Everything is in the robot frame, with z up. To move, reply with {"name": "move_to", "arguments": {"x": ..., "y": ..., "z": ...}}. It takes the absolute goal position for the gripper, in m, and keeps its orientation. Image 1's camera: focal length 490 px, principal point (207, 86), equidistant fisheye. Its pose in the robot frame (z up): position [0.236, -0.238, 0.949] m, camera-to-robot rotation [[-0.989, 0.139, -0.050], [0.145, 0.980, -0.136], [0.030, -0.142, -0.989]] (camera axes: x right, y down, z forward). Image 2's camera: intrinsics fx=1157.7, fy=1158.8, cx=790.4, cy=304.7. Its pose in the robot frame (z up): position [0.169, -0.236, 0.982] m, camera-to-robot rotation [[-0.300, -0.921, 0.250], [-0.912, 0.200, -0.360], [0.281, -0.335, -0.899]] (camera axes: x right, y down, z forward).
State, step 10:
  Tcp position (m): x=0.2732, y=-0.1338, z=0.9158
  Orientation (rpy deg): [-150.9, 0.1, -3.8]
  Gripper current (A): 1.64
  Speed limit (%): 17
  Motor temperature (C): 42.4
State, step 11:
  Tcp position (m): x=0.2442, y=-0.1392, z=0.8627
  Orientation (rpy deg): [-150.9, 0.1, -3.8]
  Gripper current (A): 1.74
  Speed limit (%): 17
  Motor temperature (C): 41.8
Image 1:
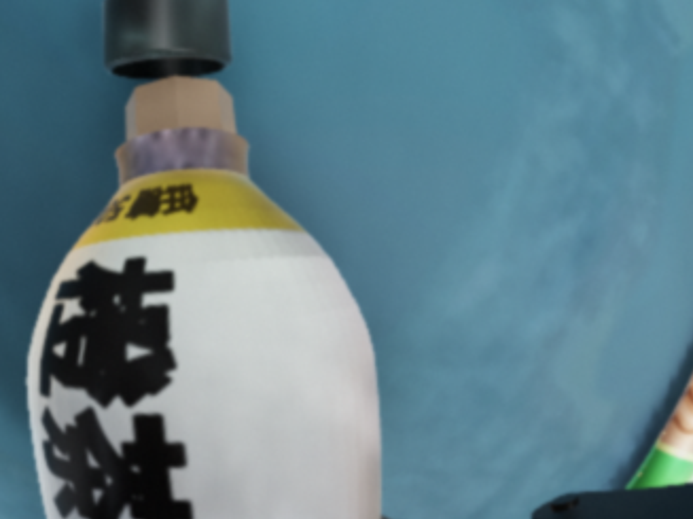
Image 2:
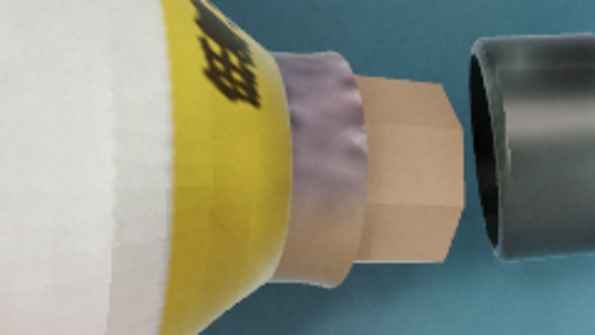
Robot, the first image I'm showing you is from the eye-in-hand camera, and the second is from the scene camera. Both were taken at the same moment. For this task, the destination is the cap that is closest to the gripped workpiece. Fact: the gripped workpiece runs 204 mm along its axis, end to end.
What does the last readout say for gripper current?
1.74 A
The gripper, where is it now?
x=0.2442, y=-0.1392, z=0.8627
